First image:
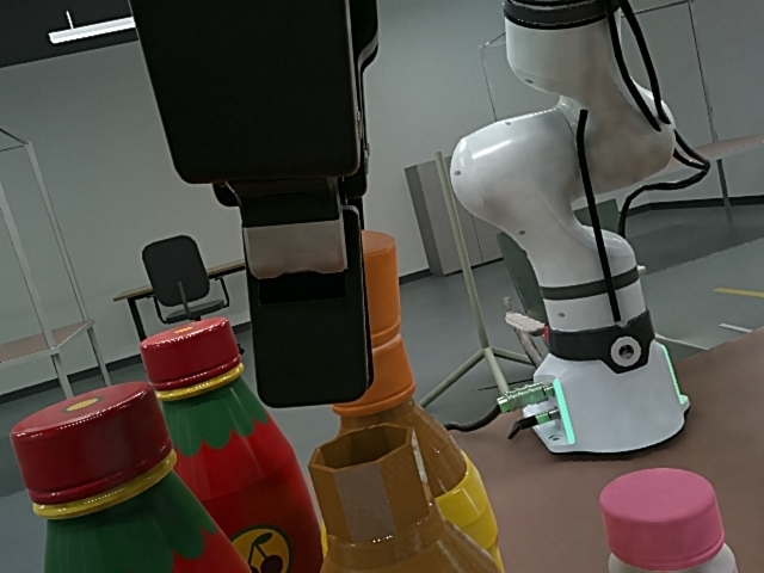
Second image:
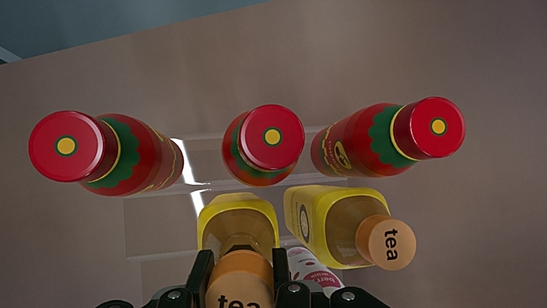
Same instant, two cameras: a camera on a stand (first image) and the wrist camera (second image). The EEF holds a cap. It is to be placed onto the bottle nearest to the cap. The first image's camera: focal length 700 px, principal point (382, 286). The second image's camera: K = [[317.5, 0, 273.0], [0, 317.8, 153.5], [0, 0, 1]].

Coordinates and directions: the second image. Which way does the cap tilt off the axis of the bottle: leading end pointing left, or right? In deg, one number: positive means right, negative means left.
+8
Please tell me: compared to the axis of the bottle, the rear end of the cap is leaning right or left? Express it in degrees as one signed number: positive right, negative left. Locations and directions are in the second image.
-8
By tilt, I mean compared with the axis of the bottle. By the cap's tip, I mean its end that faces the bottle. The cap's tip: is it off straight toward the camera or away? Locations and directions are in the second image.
Toward, by 12°.
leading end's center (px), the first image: (331, 333)
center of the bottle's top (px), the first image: (361, 445)
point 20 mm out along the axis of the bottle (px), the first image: (338, 363)
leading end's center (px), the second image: (243, 279)
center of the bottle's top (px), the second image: (241, 263)
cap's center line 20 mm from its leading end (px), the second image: (239, 304)
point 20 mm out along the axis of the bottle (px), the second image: (242, 274)
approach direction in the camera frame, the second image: [-0.13, 0.07, 0.99]
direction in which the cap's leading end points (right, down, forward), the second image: [-0.01, -0.15, 0.99]
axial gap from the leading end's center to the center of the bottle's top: 0.0269 m
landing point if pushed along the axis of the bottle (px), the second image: (241, 264)
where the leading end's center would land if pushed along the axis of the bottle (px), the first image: (362, 445)
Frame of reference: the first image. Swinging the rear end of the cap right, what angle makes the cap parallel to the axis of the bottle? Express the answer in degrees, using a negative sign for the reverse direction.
-11
